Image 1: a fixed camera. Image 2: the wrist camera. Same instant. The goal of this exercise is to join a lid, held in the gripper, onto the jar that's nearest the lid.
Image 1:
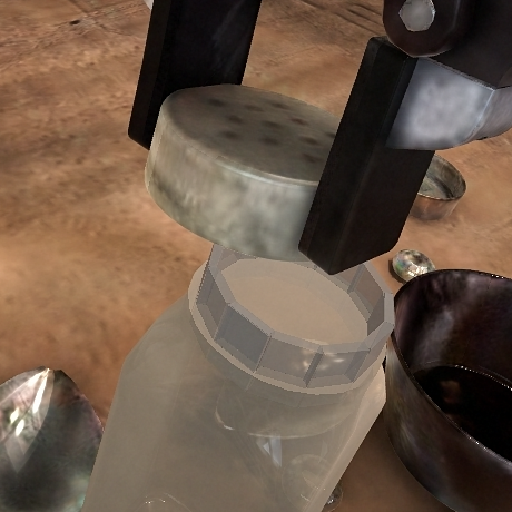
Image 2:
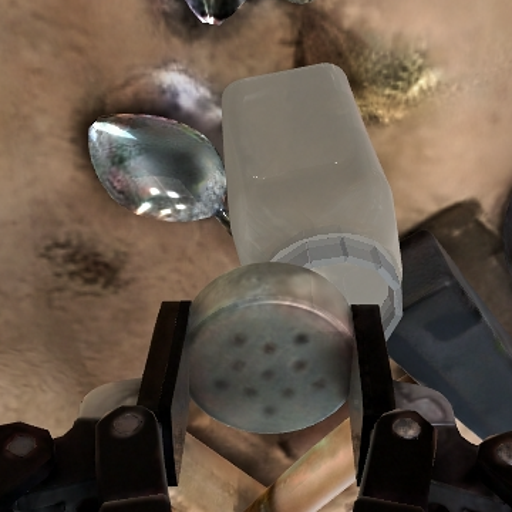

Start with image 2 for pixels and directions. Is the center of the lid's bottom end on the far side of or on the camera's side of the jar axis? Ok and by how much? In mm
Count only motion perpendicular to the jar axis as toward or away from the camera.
camera's side, 3.4 mm

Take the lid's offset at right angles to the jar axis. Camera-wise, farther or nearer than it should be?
Nearer

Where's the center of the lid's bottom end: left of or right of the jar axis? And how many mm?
left, 16.5 mm

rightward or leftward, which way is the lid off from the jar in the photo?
leftward

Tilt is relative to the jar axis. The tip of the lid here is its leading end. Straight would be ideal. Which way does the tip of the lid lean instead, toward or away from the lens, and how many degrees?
Away from the lens, 5°

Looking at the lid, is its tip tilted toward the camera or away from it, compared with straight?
away

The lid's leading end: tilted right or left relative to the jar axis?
right

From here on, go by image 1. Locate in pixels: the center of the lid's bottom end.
[250, 203]

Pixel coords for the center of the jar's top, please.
[303, 280]

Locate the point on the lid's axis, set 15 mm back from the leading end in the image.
[273, 131]

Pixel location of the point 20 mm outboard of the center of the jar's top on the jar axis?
[342, 191]

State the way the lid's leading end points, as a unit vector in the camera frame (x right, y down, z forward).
[-0.26, 0.86, 0.44]

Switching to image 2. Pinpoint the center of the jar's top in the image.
[334, 313]

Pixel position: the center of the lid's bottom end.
[269, 329]

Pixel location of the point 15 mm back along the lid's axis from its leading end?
[269, 369]

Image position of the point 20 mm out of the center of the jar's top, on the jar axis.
[348, 369]

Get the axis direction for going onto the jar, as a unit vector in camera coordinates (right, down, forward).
[-0.12, -0.56, 0.82]

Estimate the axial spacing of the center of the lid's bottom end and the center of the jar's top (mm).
5.2 mm

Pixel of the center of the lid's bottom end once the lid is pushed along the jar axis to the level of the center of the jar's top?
[267, 315]

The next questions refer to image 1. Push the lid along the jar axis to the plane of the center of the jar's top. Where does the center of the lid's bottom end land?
[242, 224]
